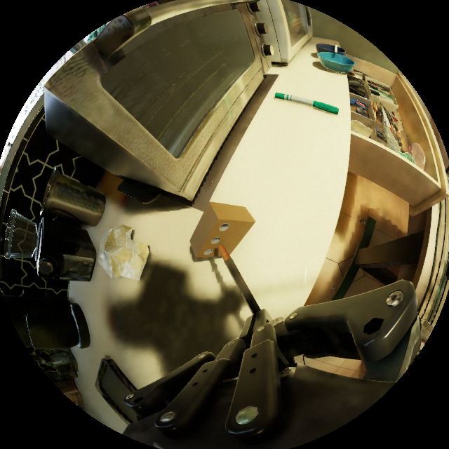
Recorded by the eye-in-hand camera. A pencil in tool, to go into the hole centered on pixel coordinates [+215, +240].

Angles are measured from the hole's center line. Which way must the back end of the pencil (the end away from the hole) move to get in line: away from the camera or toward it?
Toward it

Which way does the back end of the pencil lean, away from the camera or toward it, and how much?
Away from the camera, 5 degrees.

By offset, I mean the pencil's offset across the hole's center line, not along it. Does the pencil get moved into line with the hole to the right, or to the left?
left

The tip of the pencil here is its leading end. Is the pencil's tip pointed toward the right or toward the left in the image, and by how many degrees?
Toward the left, 2°

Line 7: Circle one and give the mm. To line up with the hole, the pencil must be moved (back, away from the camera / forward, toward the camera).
Back, away from the camera, 7 mm
